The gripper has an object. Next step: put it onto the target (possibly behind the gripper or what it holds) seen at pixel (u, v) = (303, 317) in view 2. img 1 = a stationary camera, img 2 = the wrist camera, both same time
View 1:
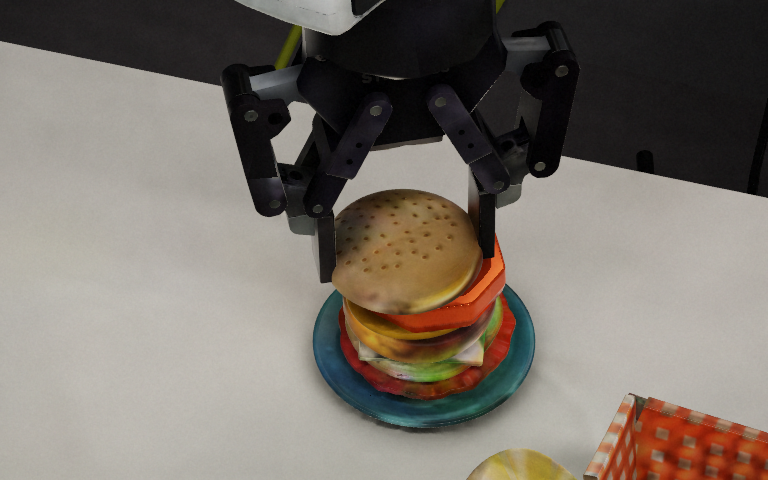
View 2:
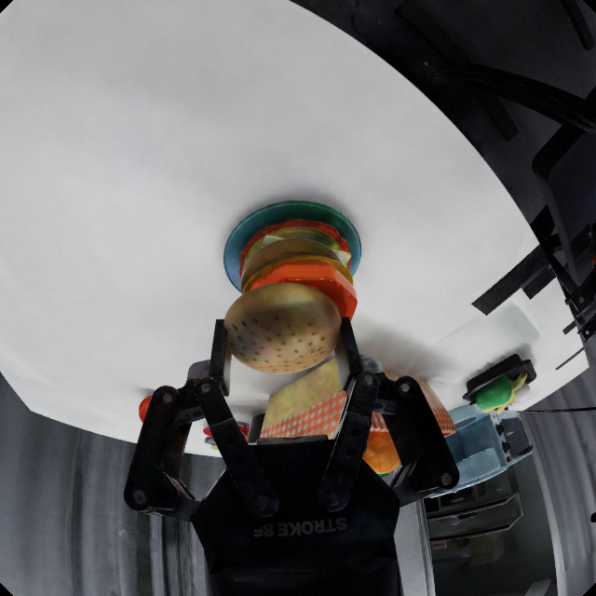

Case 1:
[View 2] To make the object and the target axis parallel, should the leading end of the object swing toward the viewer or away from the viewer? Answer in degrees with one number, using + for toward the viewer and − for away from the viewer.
4

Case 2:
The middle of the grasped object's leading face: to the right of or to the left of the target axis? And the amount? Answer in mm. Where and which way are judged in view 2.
Left, 13.0 mm

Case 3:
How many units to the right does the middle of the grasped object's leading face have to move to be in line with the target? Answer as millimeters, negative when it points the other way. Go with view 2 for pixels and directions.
13.0

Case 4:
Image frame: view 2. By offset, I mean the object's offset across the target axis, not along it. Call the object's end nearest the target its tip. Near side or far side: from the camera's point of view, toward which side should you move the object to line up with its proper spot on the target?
Near side

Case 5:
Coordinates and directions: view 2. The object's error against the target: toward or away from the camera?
Away
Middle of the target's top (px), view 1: (429, 255)
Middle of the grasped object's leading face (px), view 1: (402, 260)
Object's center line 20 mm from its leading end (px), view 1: (401, 225)
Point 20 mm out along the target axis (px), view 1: (430, 222)
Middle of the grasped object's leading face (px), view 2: (281, 325)
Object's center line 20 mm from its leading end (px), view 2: (283, 353)
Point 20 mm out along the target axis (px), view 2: (306, 345)
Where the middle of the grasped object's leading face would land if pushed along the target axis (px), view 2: (281, 321)
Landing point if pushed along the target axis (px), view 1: (402, 265)
